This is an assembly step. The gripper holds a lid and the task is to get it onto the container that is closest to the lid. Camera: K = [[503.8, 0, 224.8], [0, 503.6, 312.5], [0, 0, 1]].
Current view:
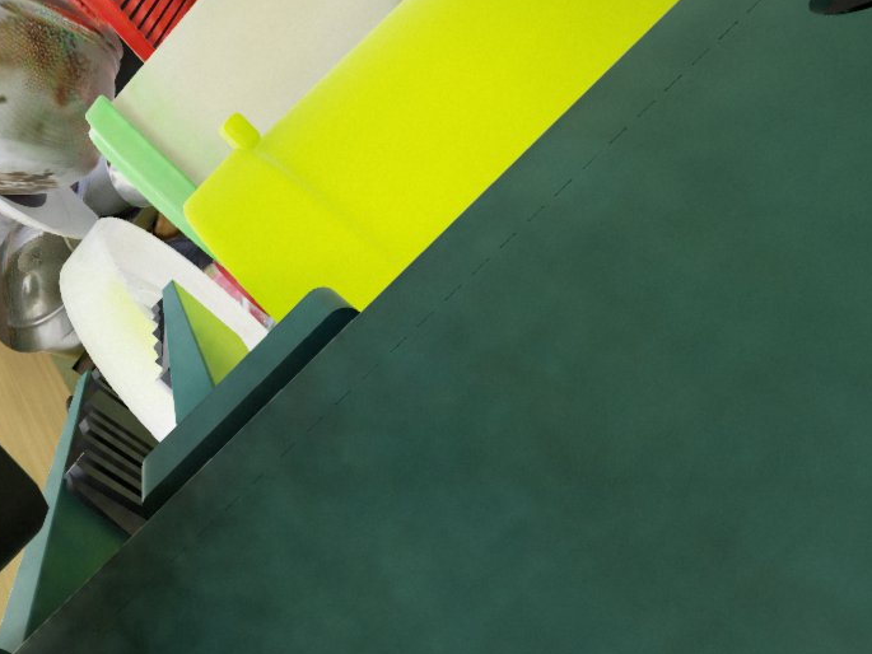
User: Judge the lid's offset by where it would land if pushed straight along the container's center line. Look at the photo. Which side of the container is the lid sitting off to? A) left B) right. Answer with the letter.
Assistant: A
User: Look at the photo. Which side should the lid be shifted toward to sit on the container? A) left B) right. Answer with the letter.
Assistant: B
